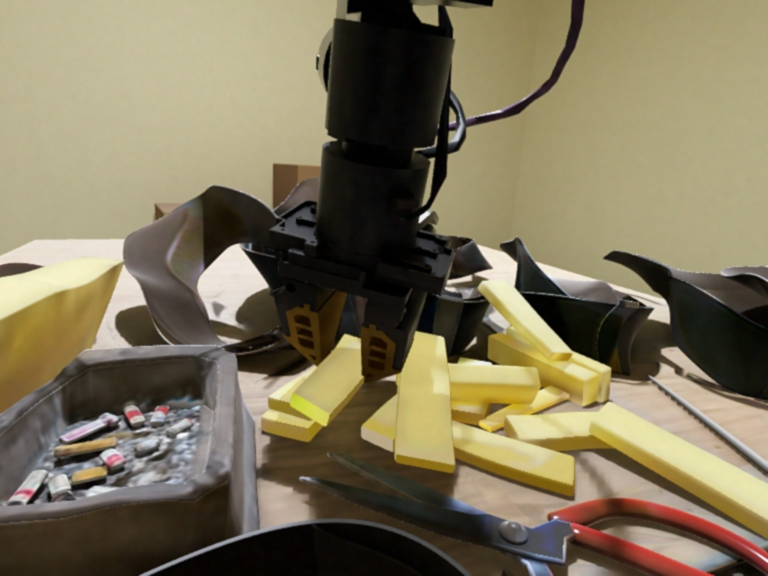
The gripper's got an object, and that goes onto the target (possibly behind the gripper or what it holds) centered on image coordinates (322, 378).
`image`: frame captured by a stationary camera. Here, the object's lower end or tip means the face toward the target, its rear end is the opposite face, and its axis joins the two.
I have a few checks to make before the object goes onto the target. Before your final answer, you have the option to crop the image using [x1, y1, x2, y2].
[220, 280, 440, 500]
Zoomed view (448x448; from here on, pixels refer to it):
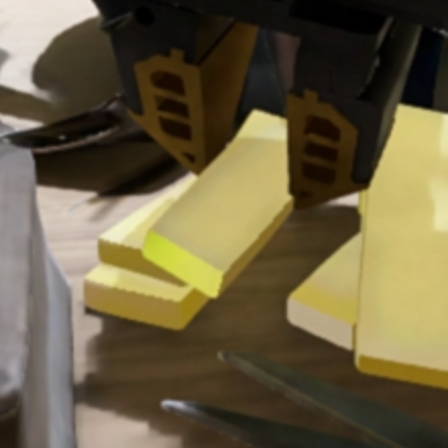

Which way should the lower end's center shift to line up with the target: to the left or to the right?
left

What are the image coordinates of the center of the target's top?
[209, 200]

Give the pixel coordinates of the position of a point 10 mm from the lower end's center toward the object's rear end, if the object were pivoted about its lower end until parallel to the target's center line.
[243, 175]

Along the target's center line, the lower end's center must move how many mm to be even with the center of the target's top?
7 mm

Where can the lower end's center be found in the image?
[242, 205]

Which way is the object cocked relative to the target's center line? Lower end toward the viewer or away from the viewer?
away

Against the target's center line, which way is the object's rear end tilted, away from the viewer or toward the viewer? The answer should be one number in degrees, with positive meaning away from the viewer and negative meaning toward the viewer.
-6

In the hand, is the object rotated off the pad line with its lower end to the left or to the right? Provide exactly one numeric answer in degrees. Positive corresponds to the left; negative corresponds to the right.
1

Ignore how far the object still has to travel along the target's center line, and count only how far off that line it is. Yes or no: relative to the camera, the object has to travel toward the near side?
No

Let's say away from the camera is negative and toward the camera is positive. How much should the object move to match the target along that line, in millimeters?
-18 mm

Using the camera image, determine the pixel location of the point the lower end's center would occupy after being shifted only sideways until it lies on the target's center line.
[209, 180]

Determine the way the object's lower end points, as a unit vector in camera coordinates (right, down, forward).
[-0.21, 0.92, 0.32]

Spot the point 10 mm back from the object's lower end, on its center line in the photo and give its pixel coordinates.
[247, 177]

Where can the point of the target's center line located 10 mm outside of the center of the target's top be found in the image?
[210, 172]

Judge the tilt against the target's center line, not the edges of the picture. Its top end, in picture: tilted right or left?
right

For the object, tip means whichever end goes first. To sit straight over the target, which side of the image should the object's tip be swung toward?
Right

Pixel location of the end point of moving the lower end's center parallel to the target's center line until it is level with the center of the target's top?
[241, 226]
